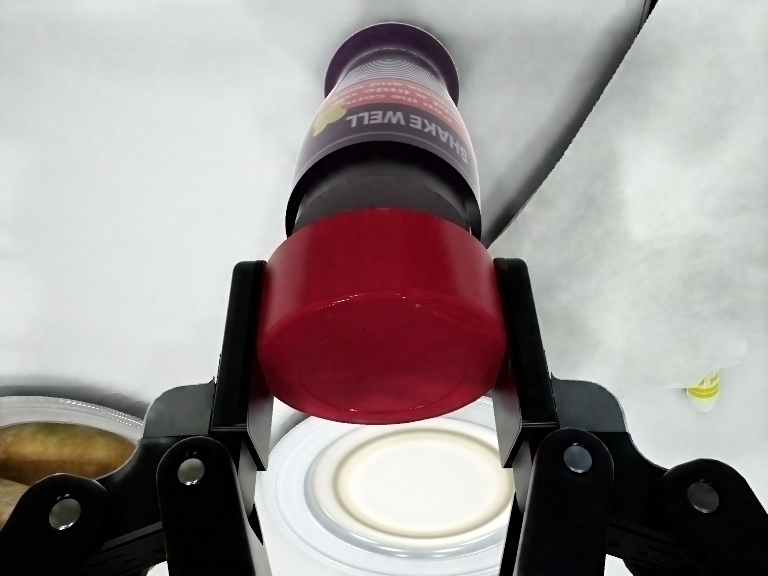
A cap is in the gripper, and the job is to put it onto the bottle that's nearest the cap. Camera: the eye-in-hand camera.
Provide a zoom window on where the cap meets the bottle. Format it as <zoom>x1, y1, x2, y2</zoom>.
<zoom>230, 100, 580, 450</zoom>
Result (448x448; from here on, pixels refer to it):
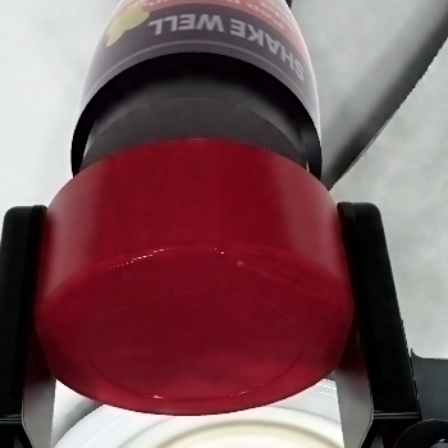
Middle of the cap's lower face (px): [191, 242]
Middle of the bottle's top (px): [193, 203]
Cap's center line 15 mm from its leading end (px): [194, 318]
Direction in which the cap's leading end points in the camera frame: [-0.03, -0.79, 0.61]
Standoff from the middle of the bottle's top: 11.0 mm
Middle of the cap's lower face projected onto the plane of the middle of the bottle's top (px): [193, 204]
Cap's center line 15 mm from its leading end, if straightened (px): [187, 301]
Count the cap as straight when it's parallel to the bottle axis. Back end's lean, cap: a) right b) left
a
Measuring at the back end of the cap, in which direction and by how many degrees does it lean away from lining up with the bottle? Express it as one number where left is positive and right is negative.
-5°
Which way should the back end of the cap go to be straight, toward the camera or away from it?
Toward the camera, by 15°.
